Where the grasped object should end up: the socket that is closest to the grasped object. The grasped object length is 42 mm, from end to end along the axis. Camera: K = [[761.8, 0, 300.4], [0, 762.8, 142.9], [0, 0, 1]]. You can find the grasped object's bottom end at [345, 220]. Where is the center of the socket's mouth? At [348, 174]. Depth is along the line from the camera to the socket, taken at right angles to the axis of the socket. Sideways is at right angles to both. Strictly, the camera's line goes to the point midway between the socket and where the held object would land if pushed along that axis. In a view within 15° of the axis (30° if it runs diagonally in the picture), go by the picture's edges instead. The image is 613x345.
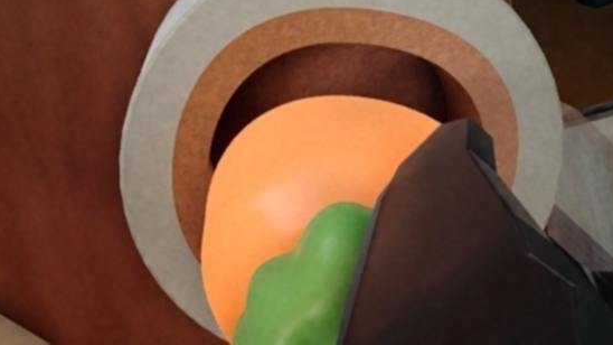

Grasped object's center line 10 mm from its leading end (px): [350, 253]
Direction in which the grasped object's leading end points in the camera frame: [-0.02, -0.32, 0.95]
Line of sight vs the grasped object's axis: 25°
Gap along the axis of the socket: 8.4 mm
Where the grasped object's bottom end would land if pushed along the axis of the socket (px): [335, 197]
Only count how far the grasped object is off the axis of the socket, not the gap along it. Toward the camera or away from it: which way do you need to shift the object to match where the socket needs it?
Toward
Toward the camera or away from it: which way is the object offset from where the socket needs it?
Away
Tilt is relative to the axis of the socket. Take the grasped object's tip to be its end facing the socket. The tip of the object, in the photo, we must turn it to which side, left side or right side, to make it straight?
left
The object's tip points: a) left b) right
b
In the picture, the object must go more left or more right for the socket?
More right
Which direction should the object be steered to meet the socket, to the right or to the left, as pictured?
It should be steered to the right.
